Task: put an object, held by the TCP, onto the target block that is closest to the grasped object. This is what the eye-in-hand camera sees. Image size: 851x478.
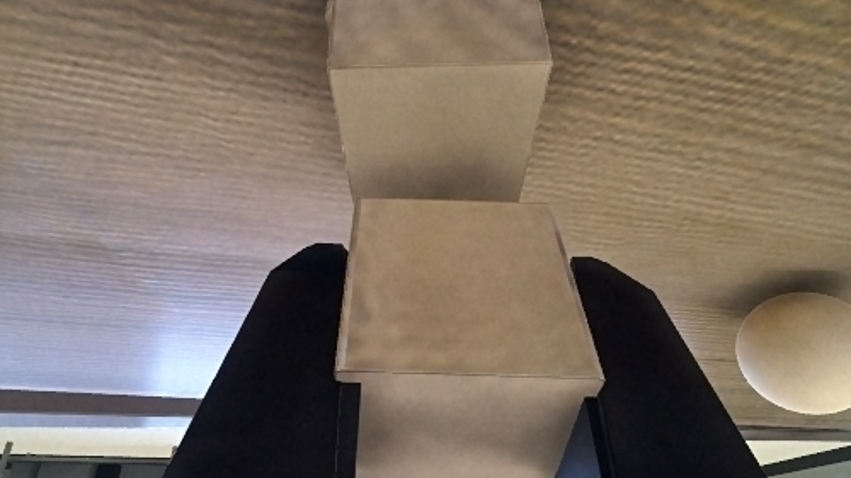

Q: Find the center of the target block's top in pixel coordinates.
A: (436, 198)
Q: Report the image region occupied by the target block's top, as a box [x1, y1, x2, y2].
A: [324, 61, 555, 278]
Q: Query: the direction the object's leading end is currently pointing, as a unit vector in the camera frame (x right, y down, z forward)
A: [0.00, -0.69, 0.73]
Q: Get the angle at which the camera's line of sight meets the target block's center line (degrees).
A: 55
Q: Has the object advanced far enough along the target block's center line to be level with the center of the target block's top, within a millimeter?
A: No
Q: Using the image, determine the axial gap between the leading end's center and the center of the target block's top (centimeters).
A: 1.22
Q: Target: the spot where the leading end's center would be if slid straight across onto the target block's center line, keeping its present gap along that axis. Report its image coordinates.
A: (438, 259)
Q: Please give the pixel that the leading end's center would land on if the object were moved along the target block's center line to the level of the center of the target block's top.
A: (445, 205)
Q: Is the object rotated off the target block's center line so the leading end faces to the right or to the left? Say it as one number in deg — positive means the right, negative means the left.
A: 0
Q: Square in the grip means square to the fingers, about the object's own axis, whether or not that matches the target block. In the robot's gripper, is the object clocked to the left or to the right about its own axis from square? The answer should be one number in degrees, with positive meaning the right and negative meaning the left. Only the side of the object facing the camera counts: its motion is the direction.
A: -1
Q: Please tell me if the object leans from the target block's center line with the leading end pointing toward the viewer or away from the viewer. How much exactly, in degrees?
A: 15 degrees away
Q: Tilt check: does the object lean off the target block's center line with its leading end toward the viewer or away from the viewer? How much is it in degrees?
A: 15 degrees away
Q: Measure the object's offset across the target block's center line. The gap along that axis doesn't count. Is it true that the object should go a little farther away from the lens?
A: No
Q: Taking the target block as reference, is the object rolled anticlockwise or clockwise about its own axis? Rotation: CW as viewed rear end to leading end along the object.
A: Clockwise
